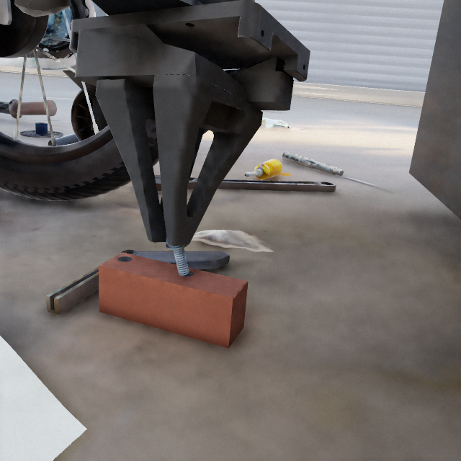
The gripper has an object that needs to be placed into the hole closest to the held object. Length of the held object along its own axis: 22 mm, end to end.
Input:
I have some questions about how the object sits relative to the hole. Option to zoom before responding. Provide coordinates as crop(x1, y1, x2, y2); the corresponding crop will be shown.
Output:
crop(120, 220, 220, 320)
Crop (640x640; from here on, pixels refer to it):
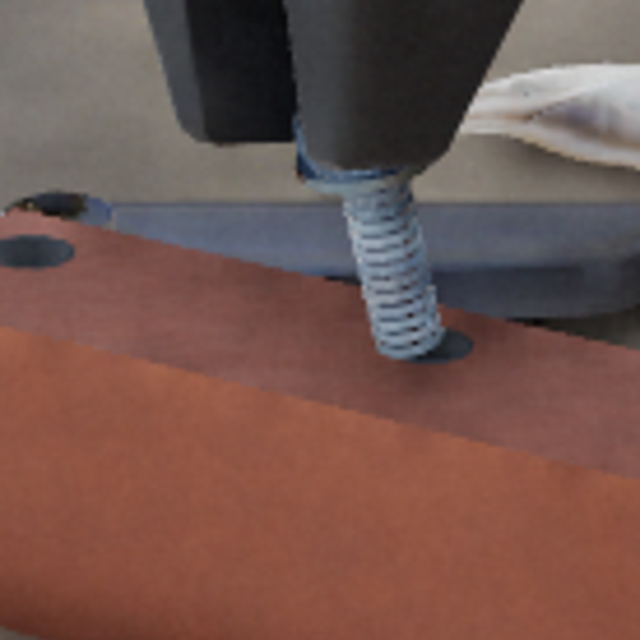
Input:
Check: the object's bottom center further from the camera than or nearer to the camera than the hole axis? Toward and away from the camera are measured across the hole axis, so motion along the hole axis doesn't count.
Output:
Nearer
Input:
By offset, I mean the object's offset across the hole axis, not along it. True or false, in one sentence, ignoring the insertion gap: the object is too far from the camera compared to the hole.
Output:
False, it is not too far from the camera.
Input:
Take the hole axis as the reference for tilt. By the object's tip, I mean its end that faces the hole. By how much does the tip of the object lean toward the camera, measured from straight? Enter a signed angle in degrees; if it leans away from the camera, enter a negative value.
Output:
-6°
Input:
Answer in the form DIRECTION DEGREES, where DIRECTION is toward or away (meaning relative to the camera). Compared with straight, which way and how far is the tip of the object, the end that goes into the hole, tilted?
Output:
away 6
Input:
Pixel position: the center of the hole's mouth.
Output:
(425, 344)
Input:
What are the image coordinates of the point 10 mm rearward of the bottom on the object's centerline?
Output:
(386, 235)
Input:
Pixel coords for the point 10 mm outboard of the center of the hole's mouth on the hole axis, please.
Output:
(431, 235)
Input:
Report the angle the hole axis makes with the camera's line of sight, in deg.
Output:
66
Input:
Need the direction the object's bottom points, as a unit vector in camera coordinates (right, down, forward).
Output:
[0.14, 0.89, 0.42]
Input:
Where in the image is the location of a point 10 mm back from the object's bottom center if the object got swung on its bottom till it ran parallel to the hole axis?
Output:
(414, 228)
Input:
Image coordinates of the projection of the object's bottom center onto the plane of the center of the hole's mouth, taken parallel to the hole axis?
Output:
(408, 362)
